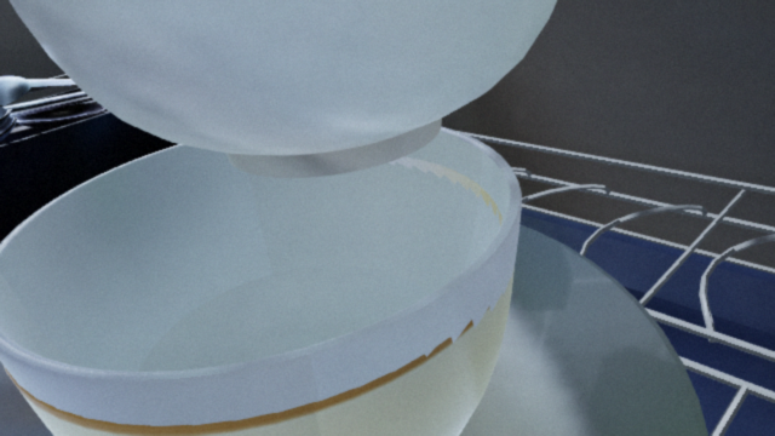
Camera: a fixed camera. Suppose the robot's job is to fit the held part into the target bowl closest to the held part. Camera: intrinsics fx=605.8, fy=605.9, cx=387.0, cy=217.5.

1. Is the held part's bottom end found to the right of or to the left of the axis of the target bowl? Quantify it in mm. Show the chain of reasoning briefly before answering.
Lower end at [334, 134], target bowl at [261, 204]
Gap along the axis ≈ 10.4 mm
Pushed straight in, it lands at [342, 176]
Its miss has a component of 84.6 px right
Scale that way ≈ 4.37 px/mm
Offset = 84.6 / 4.37 = 19.4 mm
Final answer: Right, 19.4 mm
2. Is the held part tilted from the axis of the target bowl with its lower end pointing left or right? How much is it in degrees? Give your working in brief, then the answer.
Lower end at [334, 134]
20 mm back along its center line: [319, 47]
If it were straight, that would be at [319, 47]
The difference has a component of 0.5 px right
At about 4.64 px/mm, that's 0.5 / 4.64 = 0.1 mm
Its top leans asin(0.1 / 20) = 0° that way
Final answer: 0 deg
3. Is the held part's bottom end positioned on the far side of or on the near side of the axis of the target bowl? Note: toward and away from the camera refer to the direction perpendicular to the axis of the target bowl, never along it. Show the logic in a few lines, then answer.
Lower end at [334, 134], target bowl at [261, 204]
Gap along the axis ≈ 10.4 mm
Pushed straight in, it lands at [342, 176]
Its miss has a component of 12.0 px to the far side
Scale that way ≈ 1.68 px/mm
Offset = 12.0 / 1.68 = 7.1 mm
Final answer: Far side
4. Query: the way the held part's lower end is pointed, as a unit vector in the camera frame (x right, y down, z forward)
[0.12, 0.89, 0.45]
